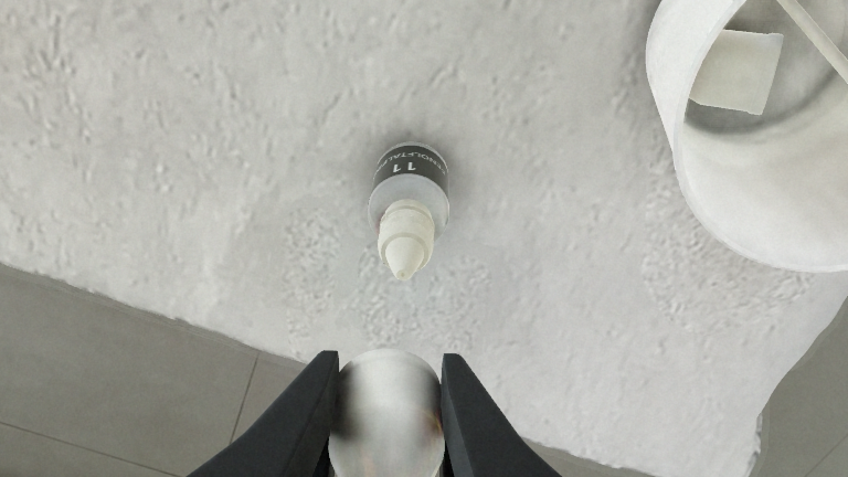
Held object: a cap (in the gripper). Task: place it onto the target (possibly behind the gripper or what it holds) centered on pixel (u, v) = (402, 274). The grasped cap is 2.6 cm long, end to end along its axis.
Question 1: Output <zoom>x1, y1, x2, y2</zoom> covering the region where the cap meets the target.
<zoom>210, 117, 570, 477</zoom>
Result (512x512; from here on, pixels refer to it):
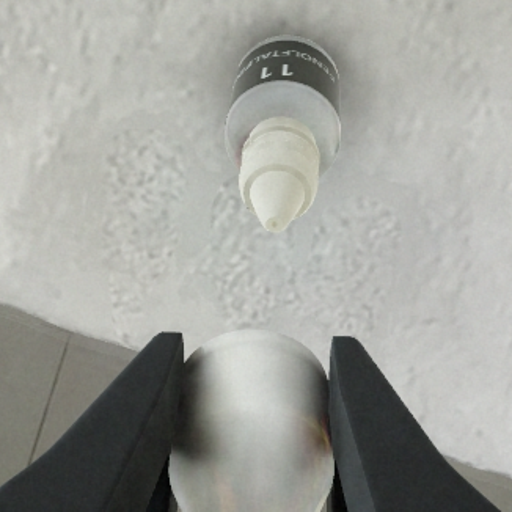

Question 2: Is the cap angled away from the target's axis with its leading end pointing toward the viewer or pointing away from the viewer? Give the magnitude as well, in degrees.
Away, 7°

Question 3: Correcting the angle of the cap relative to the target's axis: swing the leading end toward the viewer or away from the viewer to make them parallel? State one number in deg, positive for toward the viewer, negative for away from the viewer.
7

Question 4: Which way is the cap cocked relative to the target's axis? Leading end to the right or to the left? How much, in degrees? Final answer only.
Left, 5°

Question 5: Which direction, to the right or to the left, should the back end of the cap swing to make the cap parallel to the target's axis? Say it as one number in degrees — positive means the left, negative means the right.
5

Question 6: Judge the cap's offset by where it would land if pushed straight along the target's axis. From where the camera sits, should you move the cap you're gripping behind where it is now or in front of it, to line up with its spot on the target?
In front

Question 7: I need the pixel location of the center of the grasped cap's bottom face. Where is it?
x=252, y=392

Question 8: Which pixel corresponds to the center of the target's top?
x=274, y=224

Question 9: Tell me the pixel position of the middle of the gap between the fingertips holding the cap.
x=256, y=371

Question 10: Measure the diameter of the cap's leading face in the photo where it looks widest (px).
154 px

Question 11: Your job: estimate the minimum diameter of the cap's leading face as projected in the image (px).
125 px

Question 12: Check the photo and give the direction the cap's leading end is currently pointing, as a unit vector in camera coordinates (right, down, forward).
[-0.05, -0.40, 0.91]

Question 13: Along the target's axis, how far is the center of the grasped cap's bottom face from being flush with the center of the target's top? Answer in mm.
35.5 mm

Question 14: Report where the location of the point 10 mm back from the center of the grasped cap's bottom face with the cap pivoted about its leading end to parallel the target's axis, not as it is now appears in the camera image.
x=243, y=452

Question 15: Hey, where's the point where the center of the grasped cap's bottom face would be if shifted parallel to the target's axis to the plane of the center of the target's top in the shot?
x=275, y=237
